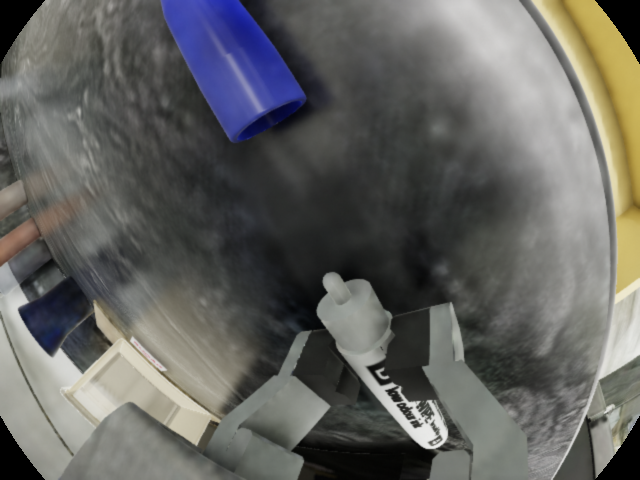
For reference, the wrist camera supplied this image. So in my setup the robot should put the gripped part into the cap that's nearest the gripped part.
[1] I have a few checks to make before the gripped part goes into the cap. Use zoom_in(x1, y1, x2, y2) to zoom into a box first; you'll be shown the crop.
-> zoom_in(70, 60, 430, 420)
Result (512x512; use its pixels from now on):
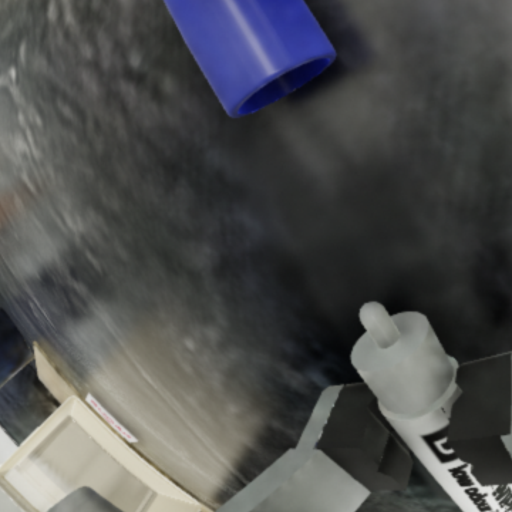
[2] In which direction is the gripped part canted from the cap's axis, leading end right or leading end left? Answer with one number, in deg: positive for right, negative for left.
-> 0
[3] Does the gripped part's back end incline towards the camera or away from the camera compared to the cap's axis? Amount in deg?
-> towards, 1°
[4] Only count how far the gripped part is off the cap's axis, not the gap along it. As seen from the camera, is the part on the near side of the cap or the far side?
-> near
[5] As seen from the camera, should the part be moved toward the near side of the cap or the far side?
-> far
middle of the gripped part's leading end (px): (366, 304)
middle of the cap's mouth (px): (283, 86)
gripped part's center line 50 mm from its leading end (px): (473, 469)
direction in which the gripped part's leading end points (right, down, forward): [-0.50, -0.82, -0.29]
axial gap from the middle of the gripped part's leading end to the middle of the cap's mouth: 33.6 mm
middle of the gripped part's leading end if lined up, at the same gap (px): (393, 273)
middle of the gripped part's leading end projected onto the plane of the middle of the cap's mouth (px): (242, 103)
